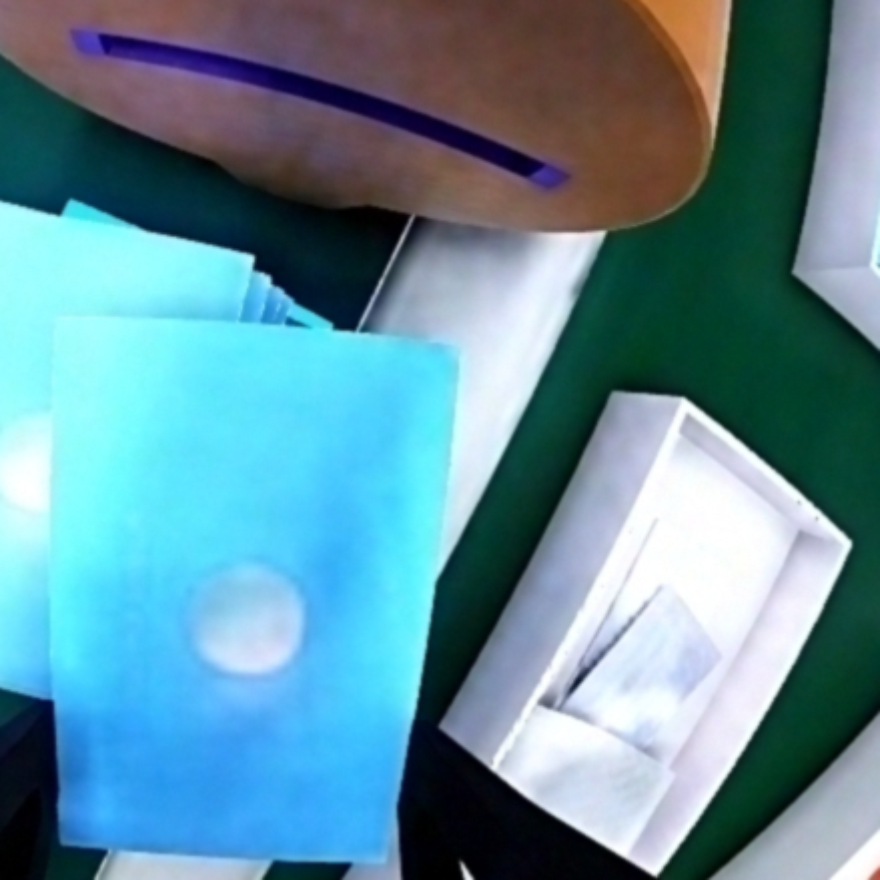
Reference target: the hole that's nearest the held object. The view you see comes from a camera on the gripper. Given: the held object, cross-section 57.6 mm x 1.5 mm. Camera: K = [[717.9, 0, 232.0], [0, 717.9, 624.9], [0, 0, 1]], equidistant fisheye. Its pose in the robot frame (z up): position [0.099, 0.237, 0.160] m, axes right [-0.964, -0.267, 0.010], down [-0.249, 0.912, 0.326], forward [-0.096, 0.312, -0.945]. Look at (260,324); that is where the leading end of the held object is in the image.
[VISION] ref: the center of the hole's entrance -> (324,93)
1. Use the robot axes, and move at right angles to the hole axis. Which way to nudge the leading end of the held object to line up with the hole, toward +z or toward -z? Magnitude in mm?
4.5 mm +z
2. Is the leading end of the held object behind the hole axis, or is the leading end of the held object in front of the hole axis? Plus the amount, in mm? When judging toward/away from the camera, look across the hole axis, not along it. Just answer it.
4.5 mm behind
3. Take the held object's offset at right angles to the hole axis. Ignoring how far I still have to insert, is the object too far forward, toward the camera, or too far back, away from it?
It's too far back.
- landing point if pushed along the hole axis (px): (325,105)
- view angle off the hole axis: 65 deg
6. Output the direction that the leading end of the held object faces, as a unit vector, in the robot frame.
[0.21, -0.98, -0.02]
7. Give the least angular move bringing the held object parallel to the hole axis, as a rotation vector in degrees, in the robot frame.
[-1, 0, -12]
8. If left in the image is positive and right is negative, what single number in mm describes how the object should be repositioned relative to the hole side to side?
+0.6 mm
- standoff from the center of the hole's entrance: 34.8 mm
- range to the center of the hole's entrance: 10.7 cm
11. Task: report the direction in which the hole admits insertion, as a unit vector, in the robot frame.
[0.00, -1.00, 0.00]
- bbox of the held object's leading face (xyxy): [55, 317, 459, 345]
